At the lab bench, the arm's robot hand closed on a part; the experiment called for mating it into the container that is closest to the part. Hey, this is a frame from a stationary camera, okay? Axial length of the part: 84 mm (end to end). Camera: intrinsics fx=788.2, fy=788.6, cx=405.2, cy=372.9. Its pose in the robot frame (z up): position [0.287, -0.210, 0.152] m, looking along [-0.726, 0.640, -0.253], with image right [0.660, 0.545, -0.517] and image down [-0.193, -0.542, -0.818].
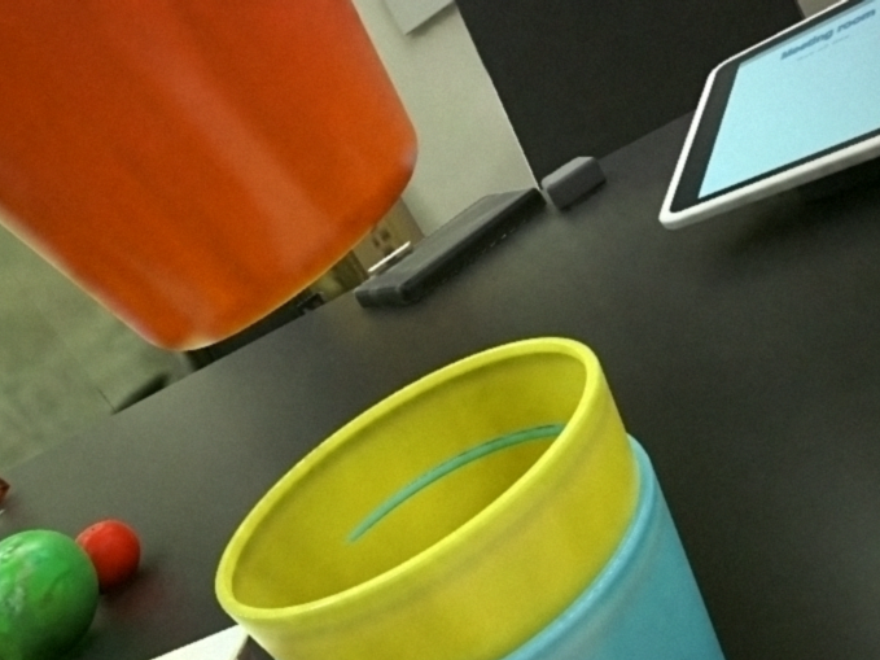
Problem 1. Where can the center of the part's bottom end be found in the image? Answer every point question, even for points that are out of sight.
(297, 254)
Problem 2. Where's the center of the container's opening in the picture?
(398, 457)
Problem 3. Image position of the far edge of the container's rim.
(370, 410)
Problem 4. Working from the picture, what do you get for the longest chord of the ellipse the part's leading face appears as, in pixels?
302 px
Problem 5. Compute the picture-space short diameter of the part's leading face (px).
63 px
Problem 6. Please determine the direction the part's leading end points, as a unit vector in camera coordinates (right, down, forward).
[0.57, 0.72, 0.39]
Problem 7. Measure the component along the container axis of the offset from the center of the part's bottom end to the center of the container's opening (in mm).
39 mm
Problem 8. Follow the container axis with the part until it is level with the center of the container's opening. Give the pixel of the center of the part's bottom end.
(413, 435)
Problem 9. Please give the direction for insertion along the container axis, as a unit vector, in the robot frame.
[0.00, 0.00, -1.00]
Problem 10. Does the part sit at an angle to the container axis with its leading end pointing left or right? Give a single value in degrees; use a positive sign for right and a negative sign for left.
6
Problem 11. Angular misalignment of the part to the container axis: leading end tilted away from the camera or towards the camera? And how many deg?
Away, 8°
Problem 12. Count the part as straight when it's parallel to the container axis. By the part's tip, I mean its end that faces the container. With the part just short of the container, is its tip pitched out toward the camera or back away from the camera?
Back away from the camera
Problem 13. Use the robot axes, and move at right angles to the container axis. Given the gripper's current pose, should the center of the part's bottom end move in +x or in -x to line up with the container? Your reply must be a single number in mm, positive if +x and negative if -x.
2
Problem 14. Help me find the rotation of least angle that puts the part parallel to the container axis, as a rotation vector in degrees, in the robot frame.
[-10, -3, 0]
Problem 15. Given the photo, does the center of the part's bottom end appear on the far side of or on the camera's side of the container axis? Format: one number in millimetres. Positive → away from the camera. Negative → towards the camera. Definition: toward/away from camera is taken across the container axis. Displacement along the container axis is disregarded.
6
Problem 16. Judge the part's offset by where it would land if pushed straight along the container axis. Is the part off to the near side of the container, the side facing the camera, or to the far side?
far
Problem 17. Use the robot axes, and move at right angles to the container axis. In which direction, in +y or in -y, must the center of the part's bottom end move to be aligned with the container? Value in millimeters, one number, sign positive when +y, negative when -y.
-7
